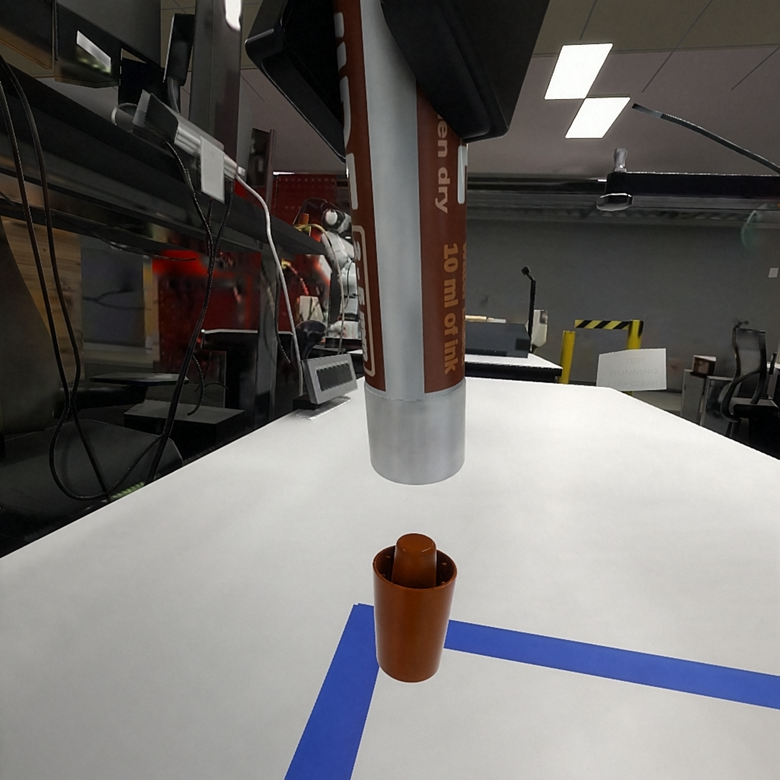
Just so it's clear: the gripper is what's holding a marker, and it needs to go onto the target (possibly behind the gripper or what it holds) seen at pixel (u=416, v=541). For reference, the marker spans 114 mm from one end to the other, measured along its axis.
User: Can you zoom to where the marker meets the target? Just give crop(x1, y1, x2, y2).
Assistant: crop(190, 260, 650, 720)
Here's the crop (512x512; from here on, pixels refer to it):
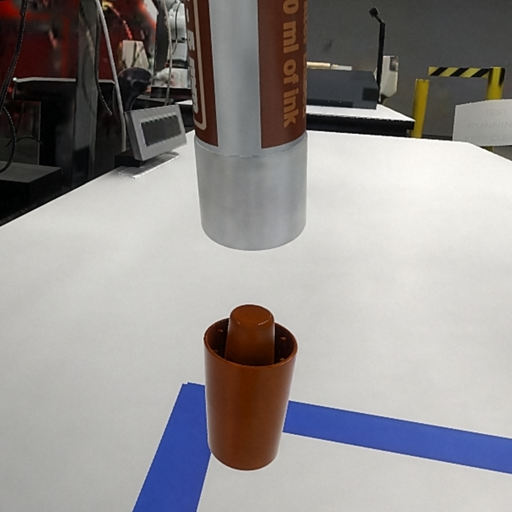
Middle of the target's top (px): (252, 313)
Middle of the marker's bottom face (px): (253, 220)
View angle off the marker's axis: 58 degrees
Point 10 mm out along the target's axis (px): (255, 265)
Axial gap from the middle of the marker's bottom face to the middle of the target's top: 22 mm
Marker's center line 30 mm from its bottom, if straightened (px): (265, 41)
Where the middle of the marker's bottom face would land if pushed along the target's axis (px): (245, 339)

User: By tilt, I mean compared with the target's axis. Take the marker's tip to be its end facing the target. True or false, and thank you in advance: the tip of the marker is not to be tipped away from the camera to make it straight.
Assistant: True

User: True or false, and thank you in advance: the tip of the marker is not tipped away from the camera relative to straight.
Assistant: False

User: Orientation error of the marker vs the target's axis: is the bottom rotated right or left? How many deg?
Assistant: Right, 5 degrees

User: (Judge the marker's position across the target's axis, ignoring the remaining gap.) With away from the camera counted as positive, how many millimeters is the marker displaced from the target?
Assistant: -9 mm

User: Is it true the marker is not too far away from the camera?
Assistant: Yes
